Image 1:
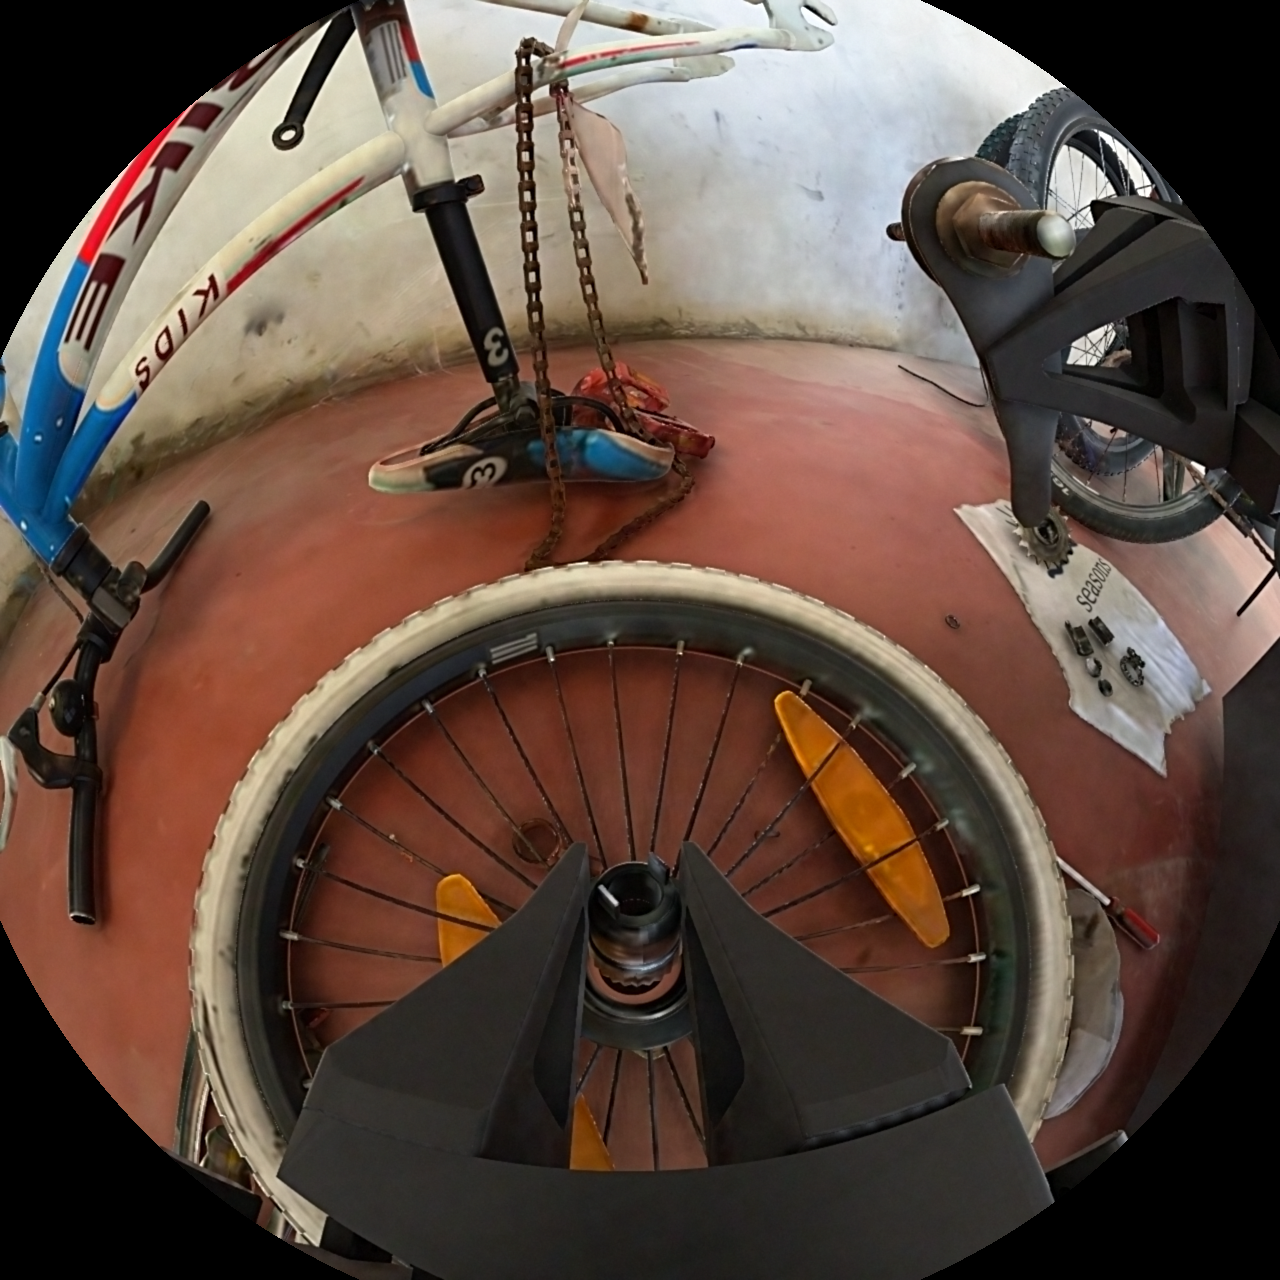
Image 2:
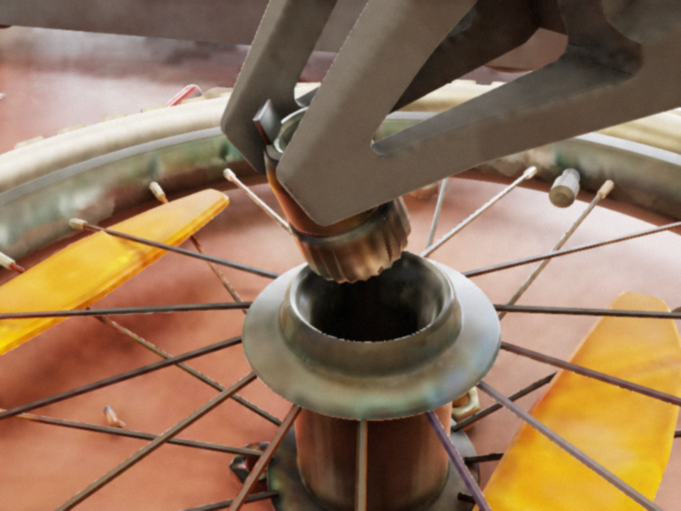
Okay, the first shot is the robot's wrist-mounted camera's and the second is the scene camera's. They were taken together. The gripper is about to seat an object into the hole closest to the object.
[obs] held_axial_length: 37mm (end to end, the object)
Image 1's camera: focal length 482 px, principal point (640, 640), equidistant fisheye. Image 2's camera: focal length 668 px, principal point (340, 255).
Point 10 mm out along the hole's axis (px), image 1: (634, 957)
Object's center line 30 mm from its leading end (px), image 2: (308, 135)
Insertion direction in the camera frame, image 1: [-0.02, 0.64, 0.77]
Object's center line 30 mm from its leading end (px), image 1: (634, 894)
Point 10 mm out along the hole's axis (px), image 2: (369, 252)
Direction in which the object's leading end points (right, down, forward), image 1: [0.00, 0.88, 0.48]

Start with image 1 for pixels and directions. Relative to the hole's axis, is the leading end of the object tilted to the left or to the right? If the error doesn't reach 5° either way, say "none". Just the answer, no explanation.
none
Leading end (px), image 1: (635, 950)
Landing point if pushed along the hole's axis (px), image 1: (634, 952)

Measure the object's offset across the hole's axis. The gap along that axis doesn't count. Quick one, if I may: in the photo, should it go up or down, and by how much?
Down, 1.9 mm

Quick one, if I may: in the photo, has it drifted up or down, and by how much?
Up, 1.9 mm
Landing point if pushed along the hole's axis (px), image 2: (362, 292)
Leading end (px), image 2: (360, 244)
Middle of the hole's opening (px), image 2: (369, 290)
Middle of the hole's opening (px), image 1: (633, 958)

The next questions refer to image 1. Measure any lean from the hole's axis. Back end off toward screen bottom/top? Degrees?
Toward screen top, 22°

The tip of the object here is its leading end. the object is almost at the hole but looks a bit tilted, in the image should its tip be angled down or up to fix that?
its tip should be angled up.

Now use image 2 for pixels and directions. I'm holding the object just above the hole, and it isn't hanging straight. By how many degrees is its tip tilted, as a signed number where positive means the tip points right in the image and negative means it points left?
18°

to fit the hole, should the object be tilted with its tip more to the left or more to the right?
left

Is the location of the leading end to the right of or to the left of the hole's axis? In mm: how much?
Left, 1.7 mm

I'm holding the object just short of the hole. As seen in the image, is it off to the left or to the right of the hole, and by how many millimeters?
To the left, 1.7 mm
